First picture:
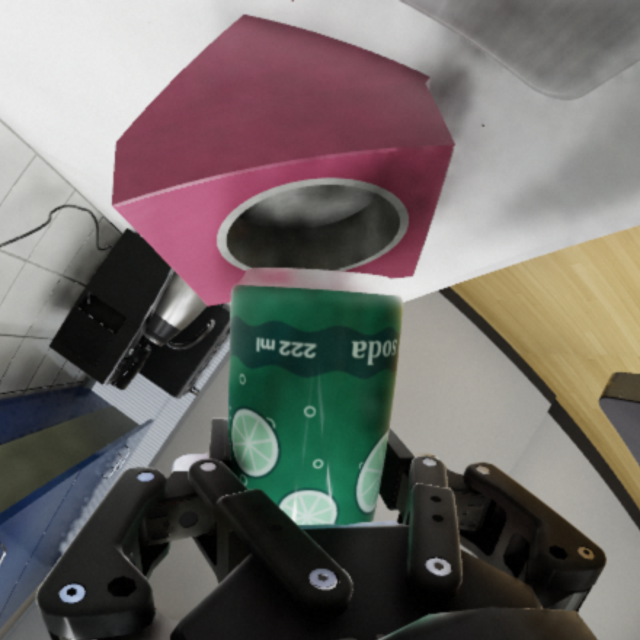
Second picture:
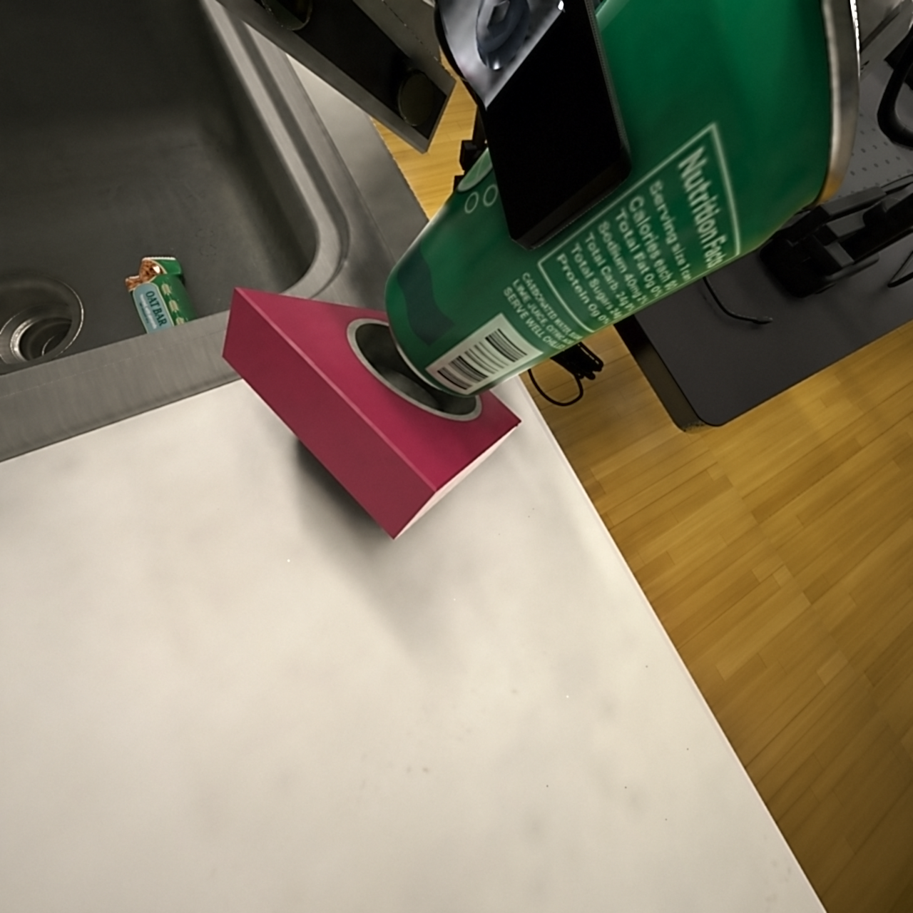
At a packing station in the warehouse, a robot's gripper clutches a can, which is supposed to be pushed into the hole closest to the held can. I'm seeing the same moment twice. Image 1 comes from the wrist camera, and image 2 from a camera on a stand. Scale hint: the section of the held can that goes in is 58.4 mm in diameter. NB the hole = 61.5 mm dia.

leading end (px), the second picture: (436, 339)
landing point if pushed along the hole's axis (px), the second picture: (419, 366)
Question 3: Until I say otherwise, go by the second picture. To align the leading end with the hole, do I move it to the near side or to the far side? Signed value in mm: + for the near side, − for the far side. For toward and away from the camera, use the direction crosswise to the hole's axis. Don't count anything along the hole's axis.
-0.3
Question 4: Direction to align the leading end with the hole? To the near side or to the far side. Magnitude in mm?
far side, 0.3 mm
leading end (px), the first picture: (318, 271)
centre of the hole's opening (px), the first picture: (314, 236)
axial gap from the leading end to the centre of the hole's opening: 14.1 mm
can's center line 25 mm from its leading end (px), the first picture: (314, 344)
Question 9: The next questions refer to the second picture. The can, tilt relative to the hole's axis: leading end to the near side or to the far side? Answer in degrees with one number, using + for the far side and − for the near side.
21
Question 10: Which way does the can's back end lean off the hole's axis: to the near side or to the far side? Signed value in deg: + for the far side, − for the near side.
-21
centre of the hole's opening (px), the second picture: (421, 367)
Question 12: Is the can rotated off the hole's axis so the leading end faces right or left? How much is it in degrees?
left, 15 degrees
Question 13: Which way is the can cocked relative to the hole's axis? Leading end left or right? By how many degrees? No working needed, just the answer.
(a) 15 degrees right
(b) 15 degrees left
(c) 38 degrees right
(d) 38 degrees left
b
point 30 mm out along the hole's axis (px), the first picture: (327, 315)
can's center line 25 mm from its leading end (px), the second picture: (479, 304)
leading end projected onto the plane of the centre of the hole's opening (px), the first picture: (312, 236)
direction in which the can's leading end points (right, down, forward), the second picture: [-0.68, 0.25, 0.69]
